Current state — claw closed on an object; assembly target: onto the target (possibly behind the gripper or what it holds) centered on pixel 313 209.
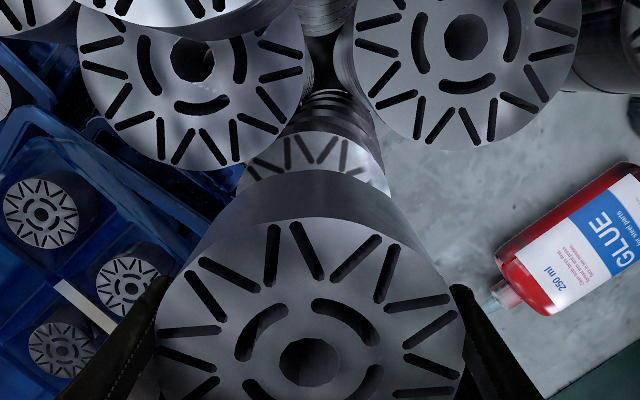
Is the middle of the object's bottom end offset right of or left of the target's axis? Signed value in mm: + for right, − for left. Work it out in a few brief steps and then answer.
Leading end at (312, 277), target at (313, 209)
Gap along the axis ≈ 60.3 mm
Pushed straight on, it lands at (314, 216)
Its miss has a component of 1.0 px right
Scale that way ≈ 2.1 px/mm
Offset = 1.0 / 2.1 = 0.5 mm
So: 0.5
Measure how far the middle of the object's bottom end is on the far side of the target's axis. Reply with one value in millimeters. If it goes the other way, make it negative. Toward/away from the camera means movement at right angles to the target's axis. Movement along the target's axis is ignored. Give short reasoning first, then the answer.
Leading end at (312, 277), target at (313, 209)
Gap along the axis ≈ 60.3 mm
Pushed straight on, it lands at (314, 216)
Its miss has a component of 6.7 px farther from the camera
Scale that way ≈ 1.98 px/mm
Offset = 6.7 / 1.98 = 3.4 mm
So: 3.4
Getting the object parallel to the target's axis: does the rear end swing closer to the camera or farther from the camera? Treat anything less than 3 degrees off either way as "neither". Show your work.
If it were straight, the object would be seen about 28° from end-on
It's seen about 30° from end-on
Its rear end leans 30 - 28 = 2° farther from the camera, so its leading end points closer to the camera
So: neither
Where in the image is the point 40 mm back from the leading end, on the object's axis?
(309, 361)
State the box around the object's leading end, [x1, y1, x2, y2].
[201, 170, 424, 367]
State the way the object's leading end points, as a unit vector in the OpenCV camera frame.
[0.00, -0.32, 0.95]
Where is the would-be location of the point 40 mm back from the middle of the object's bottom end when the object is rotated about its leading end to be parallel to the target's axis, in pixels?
(309, 358)
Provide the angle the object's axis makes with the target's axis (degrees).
1 degree
